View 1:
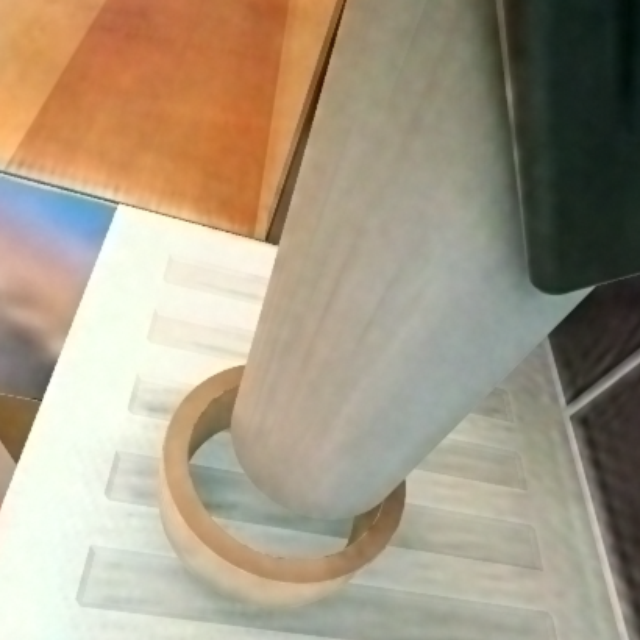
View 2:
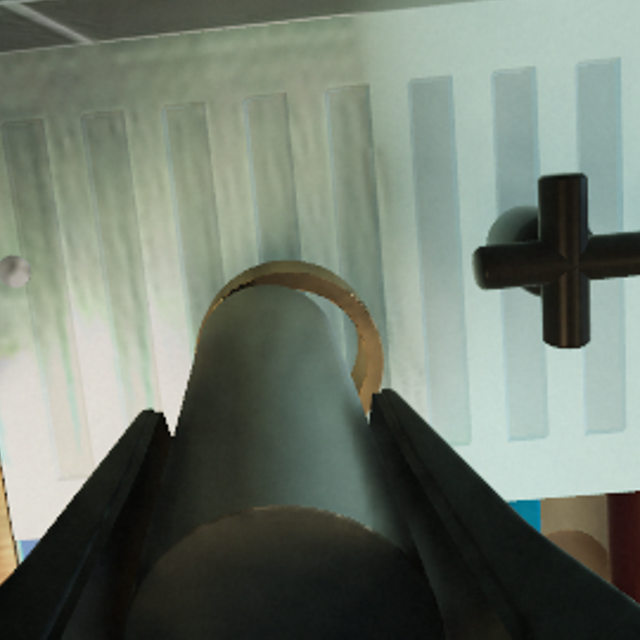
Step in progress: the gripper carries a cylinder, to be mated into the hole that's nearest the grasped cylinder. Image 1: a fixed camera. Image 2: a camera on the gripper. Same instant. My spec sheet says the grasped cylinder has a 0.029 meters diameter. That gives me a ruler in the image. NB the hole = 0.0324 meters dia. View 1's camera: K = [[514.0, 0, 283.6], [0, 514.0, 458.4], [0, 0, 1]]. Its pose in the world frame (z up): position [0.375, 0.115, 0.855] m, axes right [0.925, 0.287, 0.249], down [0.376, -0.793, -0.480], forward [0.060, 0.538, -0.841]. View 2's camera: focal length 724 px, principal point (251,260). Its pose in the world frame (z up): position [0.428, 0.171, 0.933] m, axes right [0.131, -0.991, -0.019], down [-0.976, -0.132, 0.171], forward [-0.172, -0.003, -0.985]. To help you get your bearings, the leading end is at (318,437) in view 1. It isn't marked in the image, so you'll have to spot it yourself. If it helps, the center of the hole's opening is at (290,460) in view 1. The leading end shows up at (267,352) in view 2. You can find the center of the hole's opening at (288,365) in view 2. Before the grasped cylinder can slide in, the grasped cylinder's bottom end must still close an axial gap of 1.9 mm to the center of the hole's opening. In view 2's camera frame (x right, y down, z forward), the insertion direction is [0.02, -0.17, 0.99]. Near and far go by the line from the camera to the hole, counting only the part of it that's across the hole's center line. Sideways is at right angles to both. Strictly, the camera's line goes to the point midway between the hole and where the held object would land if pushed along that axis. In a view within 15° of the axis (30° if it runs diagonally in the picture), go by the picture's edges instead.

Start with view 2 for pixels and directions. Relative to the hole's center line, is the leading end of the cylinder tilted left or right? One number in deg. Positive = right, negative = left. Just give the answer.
-1
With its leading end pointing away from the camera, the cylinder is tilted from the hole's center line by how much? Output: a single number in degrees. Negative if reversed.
-1
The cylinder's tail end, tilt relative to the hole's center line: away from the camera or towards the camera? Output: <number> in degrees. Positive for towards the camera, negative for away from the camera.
-1
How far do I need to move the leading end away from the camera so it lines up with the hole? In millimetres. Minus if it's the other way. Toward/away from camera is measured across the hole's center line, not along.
3.7
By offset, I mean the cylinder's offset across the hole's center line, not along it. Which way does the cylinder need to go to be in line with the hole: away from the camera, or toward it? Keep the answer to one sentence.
It needs to go away from the camera.
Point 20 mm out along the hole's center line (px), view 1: (331,386)
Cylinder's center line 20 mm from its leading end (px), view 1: (363,359)
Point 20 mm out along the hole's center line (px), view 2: (292,399)
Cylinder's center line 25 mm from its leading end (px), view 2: (269,395)
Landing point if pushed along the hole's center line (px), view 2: (267,349)
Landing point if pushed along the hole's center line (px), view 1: (314,443)
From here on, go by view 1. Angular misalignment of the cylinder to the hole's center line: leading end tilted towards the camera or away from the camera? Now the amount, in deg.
1° away
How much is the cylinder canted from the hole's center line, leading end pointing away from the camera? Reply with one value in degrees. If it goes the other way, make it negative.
1
